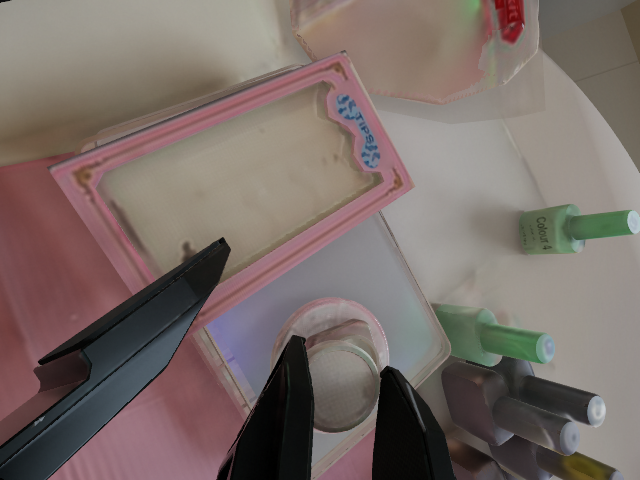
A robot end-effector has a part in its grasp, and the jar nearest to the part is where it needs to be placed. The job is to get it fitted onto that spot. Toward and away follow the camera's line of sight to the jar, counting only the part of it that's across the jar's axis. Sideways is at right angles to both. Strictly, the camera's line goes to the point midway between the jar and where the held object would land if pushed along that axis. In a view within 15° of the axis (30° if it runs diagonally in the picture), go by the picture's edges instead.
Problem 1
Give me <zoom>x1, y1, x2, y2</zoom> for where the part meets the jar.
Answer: <zoom>180, 220, 420, 460</zoom>
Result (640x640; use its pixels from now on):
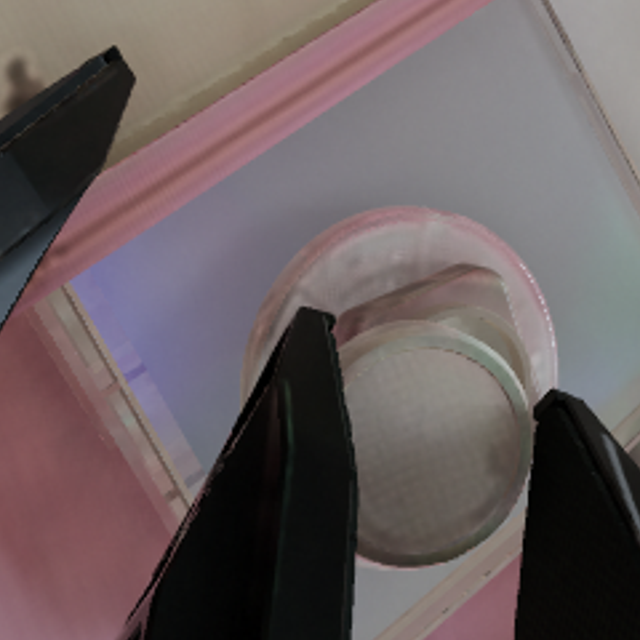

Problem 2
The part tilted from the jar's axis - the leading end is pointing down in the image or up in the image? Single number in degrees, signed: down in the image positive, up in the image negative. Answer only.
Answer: -5

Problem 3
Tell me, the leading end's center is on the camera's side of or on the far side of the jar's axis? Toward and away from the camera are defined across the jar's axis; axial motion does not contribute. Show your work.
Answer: Leading end at (407, 434), jar at (462, 386)
Gap along the axis ≈ 17.6 mm
Pushed straight on, it lands at (356, 402)
Its miss has a component of 89.0 px towards the camera
Scale that way ≈ 5.83 px/mm
Offset = 89.0 / 5.83 = 15.3 mm
Answer: camera's side

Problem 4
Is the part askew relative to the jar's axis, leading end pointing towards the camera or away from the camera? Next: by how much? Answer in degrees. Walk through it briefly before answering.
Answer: Leading end at (407, 434)
10 mm back along its center line: (431, 459)
If it were straight, that would be at (442, 457)
The difference has a component of 8.6 px towards the camera
At about 7.12 px/mm, that's 8.6 / 7.12 = 1.2 mm
Its tail end leans asin(1.2 / 10) = 7° that way, so its leading end points away from the camera
Answer: away, 7 deg
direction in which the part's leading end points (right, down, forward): [-0.27, 0.08, 0.96]
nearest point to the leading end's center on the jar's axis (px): (523, 415)
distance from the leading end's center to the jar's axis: 17.9 mm
